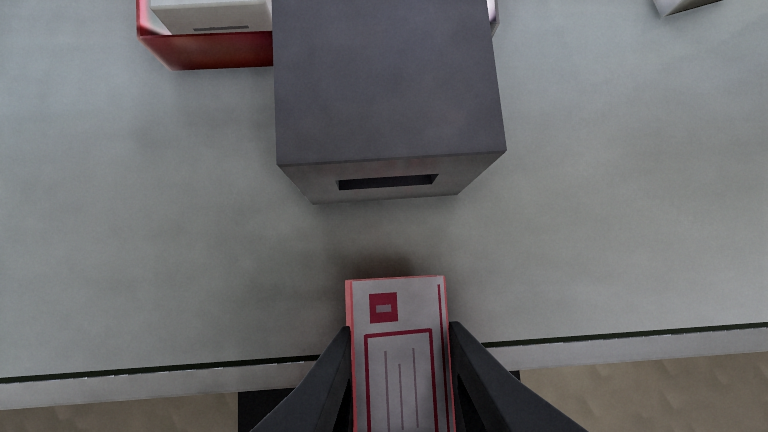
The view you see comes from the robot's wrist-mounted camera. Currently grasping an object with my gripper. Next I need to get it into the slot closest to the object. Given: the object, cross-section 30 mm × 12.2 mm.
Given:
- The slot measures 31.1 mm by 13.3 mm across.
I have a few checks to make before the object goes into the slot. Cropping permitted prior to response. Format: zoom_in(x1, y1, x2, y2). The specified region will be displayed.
zoom_in(190, 32, 590, 432)
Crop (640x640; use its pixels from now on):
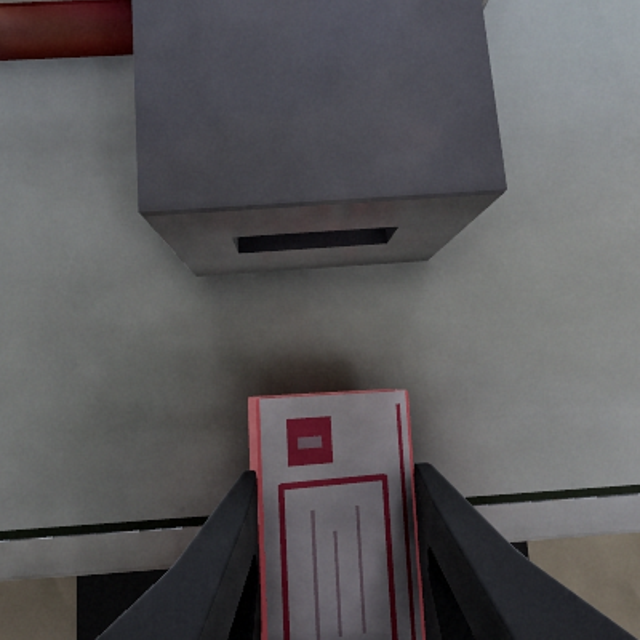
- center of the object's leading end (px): [326, 393]
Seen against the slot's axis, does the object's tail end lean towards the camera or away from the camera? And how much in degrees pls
away, 0.7°
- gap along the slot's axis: 29.8 mm
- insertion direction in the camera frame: [-0.08, -0.99, 0.15]
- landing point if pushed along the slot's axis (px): [314, 248]
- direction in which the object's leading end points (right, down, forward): [-0.05, -0.99, 0.14]
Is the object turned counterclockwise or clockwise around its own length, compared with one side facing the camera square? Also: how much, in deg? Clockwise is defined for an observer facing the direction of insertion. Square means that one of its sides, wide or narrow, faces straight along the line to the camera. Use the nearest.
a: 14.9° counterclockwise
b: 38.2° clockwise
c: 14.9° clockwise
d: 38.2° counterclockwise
c
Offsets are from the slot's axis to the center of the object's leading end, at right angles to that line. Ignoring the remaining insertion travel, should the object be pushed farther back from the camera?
No.
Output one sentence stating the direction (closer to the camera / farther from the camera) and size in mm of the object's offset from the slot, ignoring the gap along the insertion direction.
The object is 6.2 mm farther from the camera.
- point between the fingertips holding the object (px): [337, 491]
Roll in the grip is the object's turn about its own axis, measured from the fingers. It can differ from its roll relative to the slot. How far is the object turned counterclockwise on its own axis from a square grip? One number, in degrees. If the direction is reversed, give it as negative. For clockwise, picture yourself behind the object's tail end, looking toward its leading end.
-14.6
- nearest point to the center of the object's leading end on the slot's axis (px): [326, 394]
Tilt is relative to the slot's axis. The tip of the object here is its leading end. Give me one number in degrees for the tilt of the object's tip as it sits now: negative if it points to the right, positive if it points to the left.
-1.7°
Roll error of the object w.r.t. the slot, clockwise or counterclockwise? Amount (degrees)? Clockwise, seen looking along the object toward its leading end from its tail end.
clockwise, 11.3°
